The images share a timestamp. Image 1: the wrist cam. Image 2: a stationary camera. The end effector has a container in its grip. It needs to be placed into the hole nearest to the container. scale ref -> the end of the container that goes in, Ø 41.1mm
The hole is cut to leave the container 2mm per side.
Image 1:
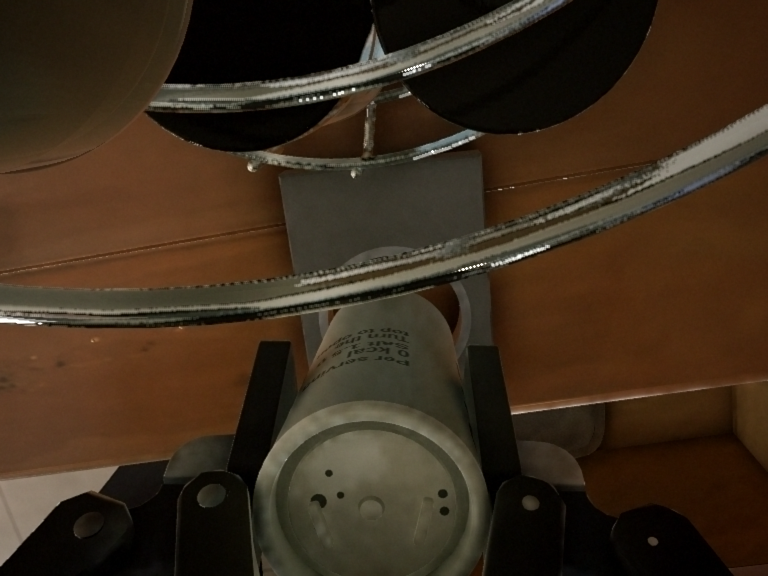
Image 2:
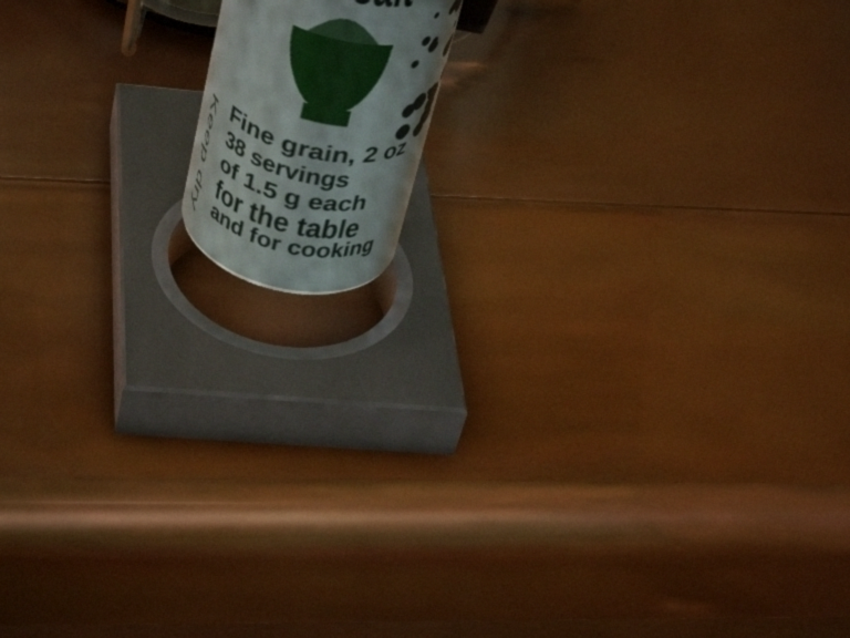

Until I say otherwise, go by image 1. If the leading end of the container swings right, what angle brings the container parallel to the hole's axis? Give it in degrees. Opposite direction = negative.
0
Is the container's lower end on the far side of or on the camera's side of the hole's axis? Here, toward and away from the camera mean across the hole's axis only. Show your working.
Image 1: leading end at (389, 349), hole at (394, 320)
Image 2: leading end at (288, 229), hole at (283, 265)
Let g be the gap along the axis, d the offset away from image 1's camera, and s the offset to the right in image 1
s ≈ -0.7 mm
In image 1 it looks 9.4 mm out along the axis: 0.35 g + 0.94 d = 9.4
In image 2 it looks 6.8 mm out along the axis: 0.74 g - 0.67 d = 6.8
Solving: g = 13.6 mm, d = 4.9 mm
Answer: Far side
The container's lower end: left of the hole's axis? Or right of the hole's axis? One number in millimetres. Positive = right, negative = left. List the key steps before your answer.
Leading end at (389, 349), hole at (394, 320)
Gap along the axis ≈ 13.5 mm
Pushed straight in, it lands at (391, 333)
Its miss has a component of 1.9 px left
Scale that way ≈ 2.96 px/mm
Offset = 1.9 / 2.96 = 0.6 mm
Answer: -0.6
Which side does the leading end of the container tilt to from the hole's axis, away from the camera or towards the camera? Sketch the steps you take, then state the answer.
Leading end at (389, 349)
50 mm back along its center line: (383, 412)
If it were straight, that would be at (379, 430)
The difference has a component of 17.5 px towards the camera
At about 3.64 px/mm, that's 17.5 / 3.64 = 4.8 mm
Its rear end leans asin(4.8 / 50) = 6° that way, so its leading end points away from the camera
Answer: Away
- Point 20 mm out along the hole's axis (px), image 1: (391, 343)
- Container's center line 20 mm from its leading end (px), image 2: (309, 143)
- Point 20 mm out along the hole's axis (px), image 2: (301, 188)
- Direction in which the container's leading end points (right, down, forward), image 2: [-0.23, 0.77, 0.60]
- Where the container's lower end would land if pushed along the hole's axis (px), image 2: (276, 281)
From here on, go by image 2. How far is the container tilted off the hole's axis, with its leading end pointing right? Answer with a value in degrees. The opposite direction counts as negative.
0
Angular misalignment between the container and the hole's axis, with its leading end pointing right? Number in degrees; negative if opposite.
0
